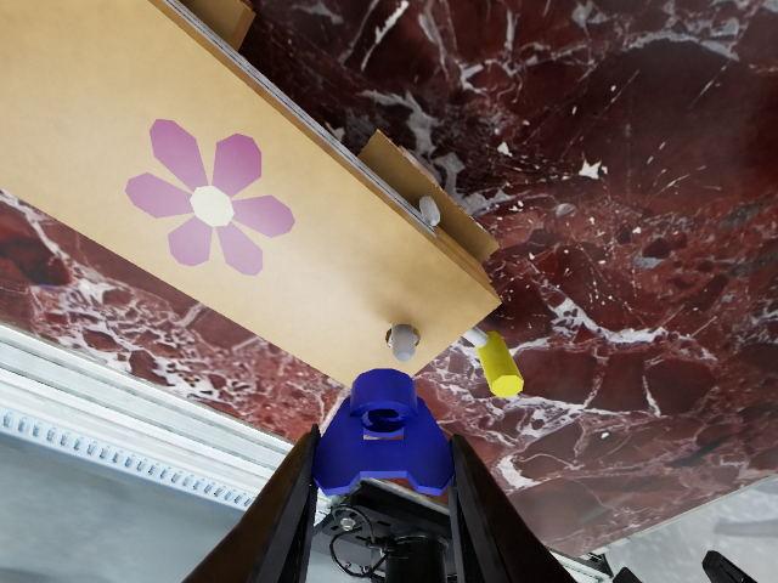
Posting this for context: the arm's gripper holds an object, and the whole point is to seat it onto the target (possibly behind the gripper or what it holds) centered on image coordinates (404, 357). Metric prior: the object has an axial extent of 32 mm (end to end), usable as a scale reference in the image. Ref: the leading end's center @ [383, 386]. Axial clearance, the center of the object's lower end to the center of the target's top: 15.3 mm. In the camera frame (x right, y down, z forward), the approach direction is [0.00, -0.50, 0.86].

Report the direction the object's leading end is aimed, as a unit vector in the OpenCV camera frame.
[-0.01, -0.63, 0.78]
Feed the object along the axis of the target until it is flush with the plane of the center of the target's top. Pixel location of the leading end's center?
[384, 356]
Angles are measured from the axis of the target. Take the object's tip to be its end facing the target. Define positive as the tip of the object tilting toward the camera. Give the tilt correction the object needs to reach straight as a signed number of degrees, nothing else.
-9
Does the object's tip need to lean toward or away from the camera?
It needs to lean away from the camera.
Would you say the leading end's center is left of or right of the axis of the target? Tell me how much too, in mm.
7 mm left
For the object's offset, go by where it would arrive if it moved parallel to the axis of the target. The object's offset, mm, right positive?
-7 mm
